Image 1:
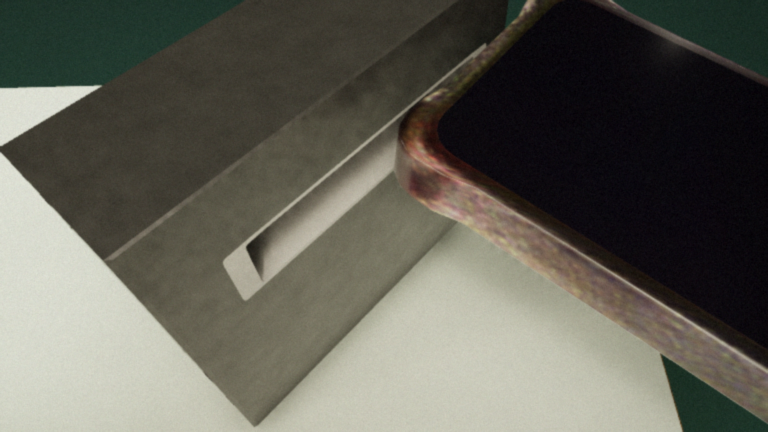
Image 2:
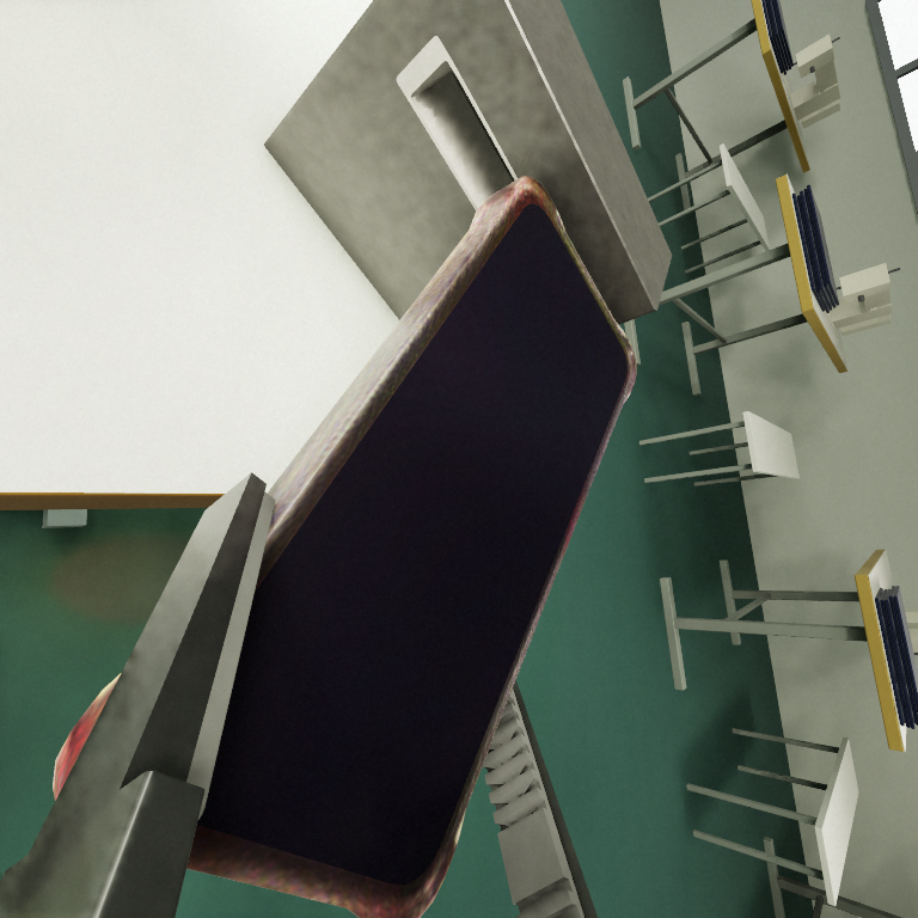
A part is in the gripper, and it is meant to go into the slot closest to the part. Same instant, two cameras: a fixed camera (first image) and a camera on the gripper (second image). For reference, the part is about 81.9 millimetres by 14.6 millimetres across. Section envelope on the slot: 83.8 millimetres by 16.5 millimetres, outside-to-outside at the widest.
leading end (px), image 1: (472, 64)
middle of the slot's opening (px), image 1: (375, 160)
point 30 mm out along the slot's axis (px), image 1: (467, 219)
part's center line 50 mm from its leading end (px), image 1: (647, 161)
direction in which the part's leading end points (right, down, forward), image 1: [-0.79, -0.54, 0.30]
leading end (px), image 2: (576, 281)
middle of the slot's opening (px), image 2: (501, 204)
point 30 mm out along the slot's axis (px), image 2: (469, 244)
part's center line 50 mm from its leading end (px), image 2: (522, 381)
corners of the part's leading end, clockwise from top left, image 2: (505, 198), (541, 177), (637, 353), (603, 360)
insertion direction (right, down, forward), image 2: [0.38, -0.71, 0.59]
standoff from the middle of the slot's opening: 5.3 mm
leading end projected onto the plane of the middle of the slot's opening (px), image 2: (580, 273)
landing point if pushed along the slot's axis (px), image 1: (456, 57)
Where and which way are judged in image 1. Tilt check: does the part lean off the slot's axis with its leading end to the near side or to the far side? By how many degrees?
near side, 8.4°
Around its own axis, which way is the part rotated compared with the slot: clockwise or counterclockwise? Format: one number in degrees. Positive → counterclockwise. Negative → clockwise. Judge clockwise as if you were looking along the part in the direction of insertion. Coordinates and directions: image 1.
-1.3
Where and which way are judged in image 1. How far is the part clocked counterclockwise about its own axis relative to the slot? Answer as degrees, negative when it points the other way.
-1.3
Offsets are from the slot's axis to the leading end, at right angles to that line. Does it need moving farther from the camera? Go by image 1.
No.
